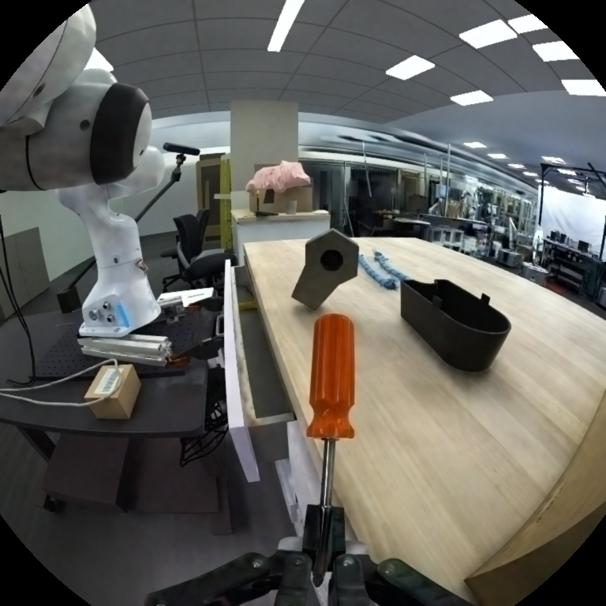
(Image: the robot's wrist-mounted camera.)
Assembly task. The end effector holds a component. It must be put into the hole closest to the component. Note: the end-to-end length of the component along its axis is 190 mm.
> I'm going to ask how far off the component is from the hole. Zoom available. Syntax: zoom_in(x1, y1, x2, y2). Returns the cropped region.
zoom_in(210, 200, 550, 540)
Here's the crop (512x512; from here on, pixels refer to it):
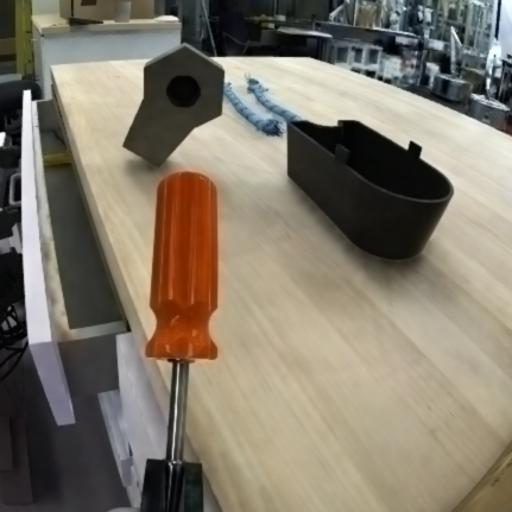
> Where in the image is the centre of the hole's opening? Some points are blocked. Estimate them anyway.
[183, 91]
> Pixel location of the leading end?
[187, 182]
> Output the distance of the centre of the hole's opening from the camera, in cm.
37.3 cm
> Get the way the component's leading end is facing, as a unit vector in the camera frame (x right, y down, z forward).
[0.08, -0.83, 0.56]
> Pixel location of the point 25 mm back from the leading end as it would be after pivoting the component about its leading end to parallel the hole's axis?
[187, 209]
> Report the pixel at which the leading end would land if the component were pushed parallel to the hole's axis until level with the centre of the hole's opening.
[185, 88]
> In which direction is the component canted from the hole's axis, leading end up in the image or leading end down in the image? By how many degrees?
32° up
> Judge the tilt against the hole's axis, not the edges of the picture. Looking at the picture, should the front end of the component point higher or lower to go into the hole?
lower
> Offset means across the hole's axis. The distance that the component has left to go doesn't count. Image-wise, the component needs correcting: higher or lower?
Lower
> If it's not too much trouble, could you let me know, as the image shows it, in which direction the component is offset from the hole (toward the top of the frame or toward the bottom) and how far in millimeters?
Toward the top of the frame, 3.7 mm
